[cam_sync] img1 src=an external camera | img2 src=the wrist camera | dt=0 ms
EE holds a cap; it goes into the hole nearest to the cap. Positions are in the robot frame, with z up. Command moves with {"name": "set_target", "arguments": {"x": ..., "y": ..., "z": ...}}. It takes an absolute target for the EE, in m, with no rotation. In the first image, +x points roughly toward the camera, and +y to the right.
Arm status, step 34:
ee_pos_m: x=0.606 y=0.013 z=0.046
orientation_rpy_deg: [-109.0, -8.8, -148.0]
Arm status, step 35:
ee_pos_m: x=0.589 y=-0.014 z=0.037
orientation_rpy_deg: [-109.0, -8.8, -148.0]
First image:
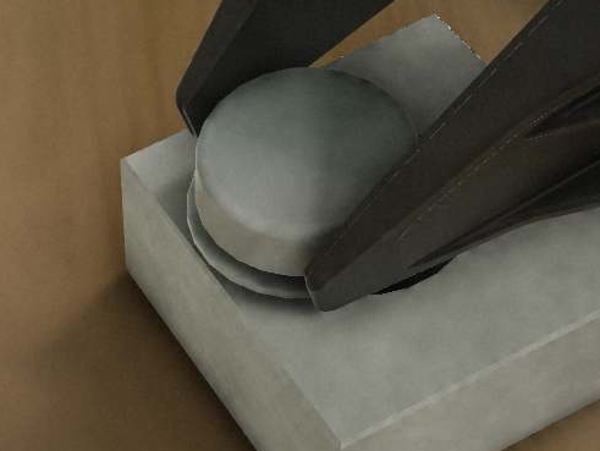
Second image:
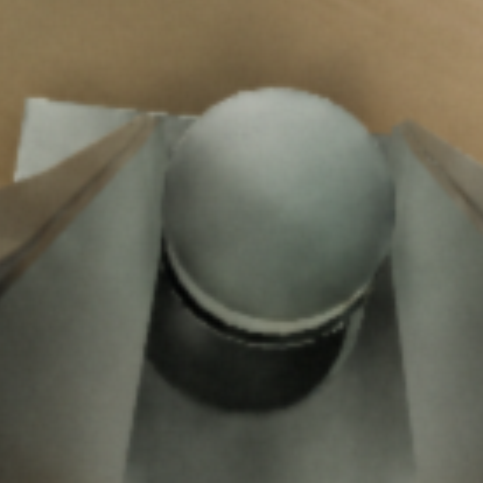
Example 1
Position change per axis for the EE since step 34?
x=-0.017 y=-0.027 z=-0.009
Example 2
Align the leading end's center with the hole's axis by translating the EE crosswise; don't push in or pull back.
{"name": "set_target", "arguments": {"x": 0.587, "y": -0.006, "z": 0.037}}
